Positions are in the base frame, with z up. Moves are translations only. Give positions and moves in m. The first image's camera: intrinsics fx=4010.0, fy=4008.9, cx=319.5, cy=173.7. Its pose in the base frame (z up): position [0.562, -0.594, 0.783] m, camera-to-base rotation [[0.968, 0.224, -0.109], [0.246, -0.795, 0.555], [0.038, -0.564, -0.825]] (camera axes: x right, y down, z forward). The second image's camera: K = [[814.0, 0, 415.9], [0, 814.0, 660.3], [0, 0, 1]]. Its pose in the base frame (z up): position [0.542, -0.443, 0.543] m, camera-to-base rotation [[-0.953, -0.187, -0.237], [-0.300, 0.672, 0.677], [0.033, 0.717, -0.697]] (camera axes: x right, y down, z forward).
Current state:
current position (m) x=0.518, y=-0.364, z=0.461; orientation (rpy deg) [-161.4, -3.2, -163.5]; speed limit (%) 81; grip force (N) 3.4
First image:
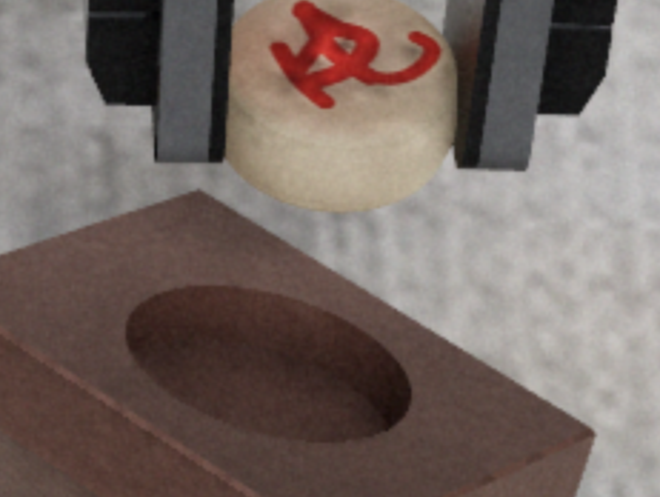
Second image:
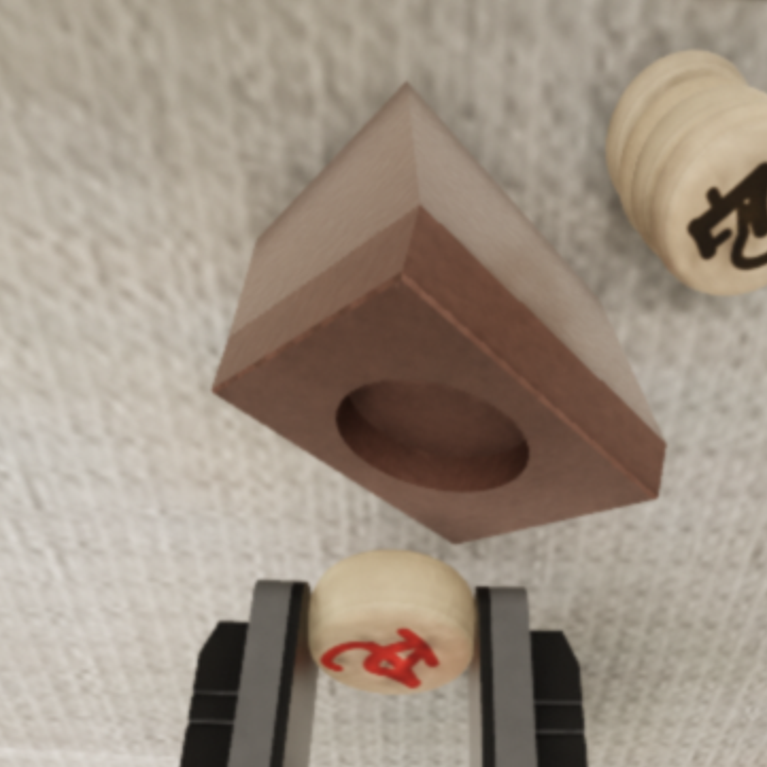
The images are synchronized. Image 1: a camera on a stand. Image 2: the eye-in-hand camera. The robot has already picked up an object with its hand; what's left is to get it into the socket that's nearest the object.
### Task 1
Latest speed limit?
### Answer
81%
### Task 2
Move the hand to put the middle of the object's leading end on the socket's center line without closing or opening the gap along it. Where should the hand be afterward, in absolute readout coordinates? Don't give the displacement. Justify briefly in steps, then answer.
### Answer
Now at x=0.518, y=-0.364, z=0.461
Move by x=0.000, y=-0.002, z=0.001
x: 0.518 + 0.000 = 0.518
y: -0.364 - 0.002 = -0.366
z: 0.461 + 0.001 = 0.462
Answer: x=0.518, y=-0.366, z=0.462
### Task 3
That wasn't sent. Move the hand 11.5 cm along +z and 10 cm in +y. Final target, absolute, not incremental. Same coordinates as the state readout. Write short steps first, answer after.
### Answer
Now at x=0.518, y=-0.364, z=0.461
Move by x=0.000, y=0.100, z=0.115
x: 0.518 + 0.000 = 0.518
y: -0.364 + 0.100 = -0.264
z: 0.461 + 0.115 = 0.576
Answer: x=0.518, y=-0.264, z=0.576
